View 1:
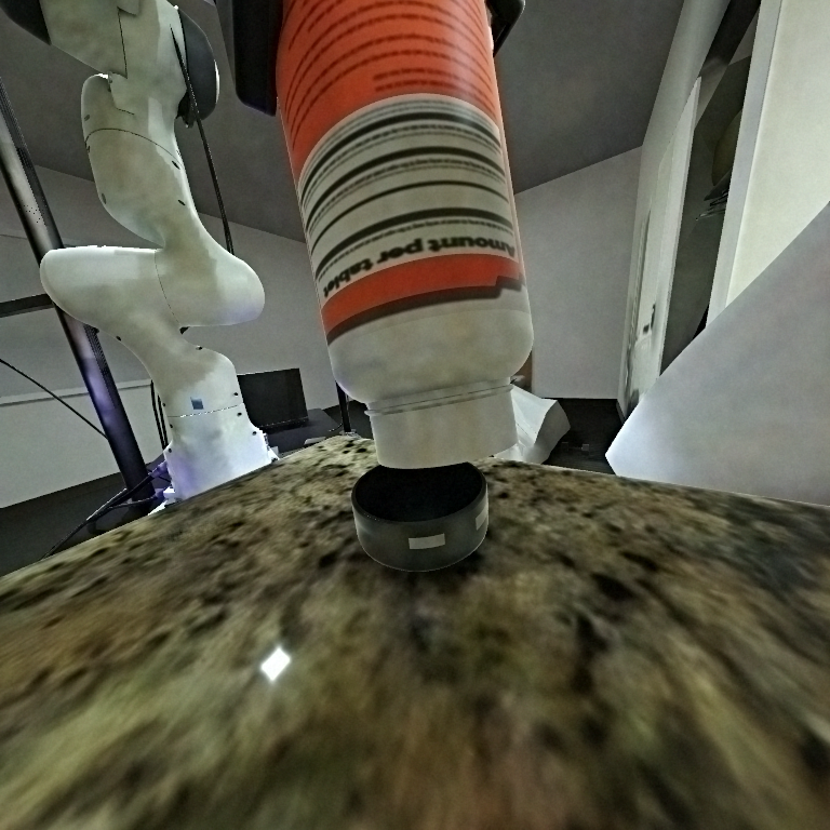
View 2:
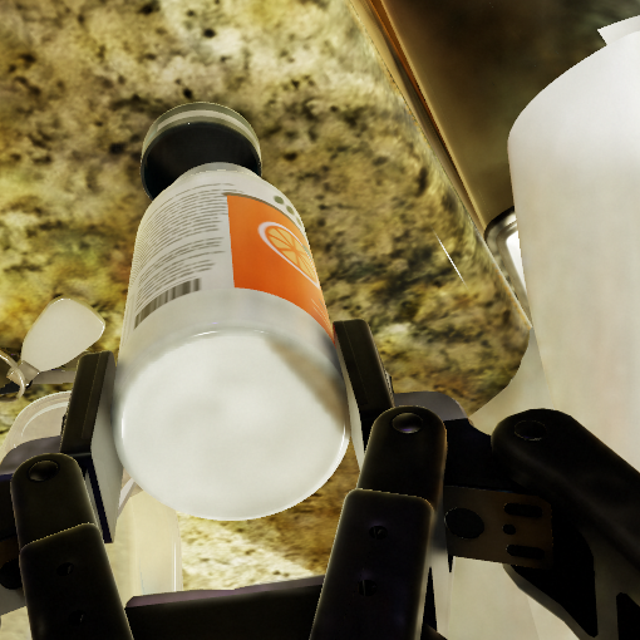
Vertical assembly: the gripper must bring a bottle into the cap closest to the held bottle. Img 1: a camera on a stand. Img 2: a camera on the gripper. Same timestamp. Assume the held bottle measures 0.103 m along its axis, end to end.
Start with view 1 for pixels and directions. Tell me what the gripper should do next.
Swing the bottle's back end 5° right and 11° toward the camera, pivoting on its leading end. Move the bottle 8.7 mm left and 4.4 mm away from the camera. Then guide it straight in.
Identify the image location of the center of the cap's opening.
[418, 481]
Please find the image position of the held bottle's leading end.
[445, 446]
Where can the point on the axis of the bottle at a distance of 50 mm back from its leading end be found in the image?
[412, 257]
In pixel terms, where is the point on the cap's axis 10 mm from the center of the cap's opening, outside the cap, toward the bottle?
[414, 450]
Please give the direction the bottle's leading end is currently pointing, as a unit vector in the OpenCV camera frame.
[0.18, 0.98, 0.06]
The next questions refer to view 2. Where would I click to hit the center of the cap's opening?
[200, 174]
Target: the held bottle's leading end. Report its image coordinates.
[219, 215]
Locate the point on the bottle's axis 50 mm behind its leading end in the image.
[223, 296]
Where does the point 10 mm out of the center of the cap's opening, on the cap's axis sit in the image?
[200, 192]
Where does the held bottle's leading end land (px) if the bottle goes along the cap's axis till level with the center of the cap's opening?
[218, 194]
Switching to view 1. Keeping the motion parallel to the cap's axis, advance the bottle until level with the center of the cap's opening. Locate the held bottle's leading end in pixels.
[448, 486]
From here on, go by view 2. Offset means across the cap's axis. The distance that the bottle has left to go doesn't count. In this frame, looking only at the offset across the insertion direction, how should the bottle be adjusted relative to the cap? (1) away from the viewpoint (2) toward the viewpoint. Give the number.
2
